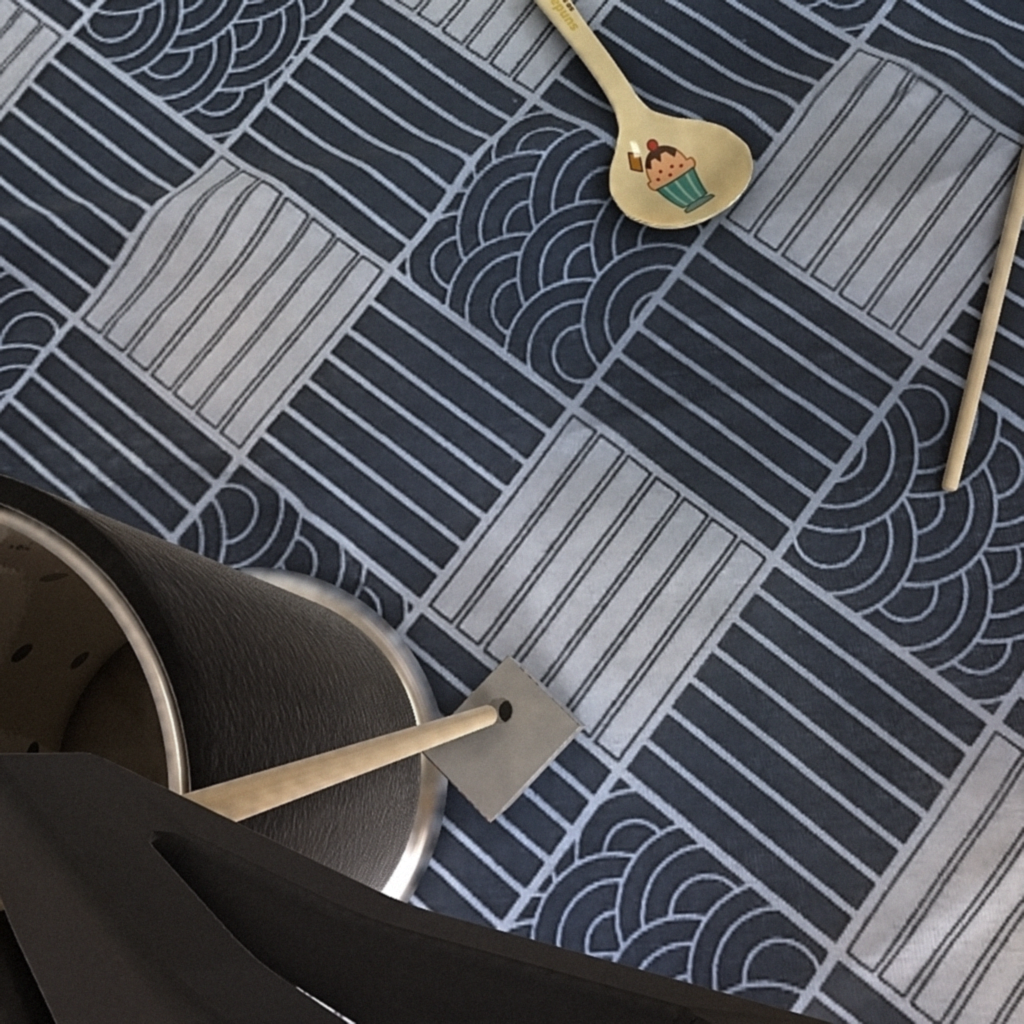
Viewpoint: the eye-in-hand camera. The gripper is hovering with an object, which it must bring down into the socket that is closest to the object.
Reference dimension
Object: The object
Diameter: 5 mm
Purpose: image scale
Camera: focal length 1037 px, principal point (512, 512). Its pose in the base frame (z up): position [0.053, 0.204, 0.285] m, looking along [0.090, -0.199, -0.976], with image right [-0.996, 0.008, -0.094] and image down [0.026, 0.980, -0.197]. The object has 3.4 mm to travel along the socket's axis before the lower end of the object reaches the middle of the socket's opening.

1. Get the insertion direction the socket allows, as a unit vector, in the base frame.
[0.00, 0.00, -1.00]
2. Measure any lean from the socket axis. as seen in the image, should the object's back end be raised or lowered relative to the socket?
it should be raised.
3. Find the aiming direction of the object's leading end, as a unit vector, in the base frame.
[-0.10, -0.08, -0.99]
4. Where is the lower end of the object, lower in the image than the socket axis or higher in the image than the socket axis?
Lower
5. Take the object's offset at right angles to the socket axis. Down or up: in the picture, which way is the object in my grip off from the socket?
down
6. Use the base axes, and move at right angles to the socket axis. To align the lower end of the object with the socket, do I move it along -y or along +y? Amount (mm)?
-y, 1.2 mm
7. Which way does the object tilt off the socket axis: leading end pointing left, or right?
Right
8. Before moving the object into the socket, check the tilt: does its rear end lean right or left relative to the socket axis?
Left
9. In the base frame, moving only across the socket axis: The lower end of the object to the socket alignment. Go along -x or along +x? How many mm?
-x, 2.5 mm
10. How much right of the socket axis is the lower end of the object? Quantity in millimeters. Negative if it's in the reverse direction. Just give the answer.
-2.5
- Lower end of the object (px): (488, 715)
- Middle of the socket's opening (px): (499, 710)
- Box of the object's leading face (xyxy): [478, 705, 497, 725]
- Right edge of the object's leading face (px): (497, 715)
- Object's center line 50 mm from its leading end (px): (433, 733)
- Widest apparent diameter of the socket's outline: 26 px
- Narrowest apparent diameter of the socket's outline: 25 px
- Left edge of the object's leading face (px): (478, 715)
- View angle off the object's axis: 13.1°
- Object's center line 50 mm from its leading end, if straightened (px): (458, 713)
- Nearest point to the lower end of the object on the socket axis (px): (498, 710)
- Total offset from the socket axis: 2.8 mm
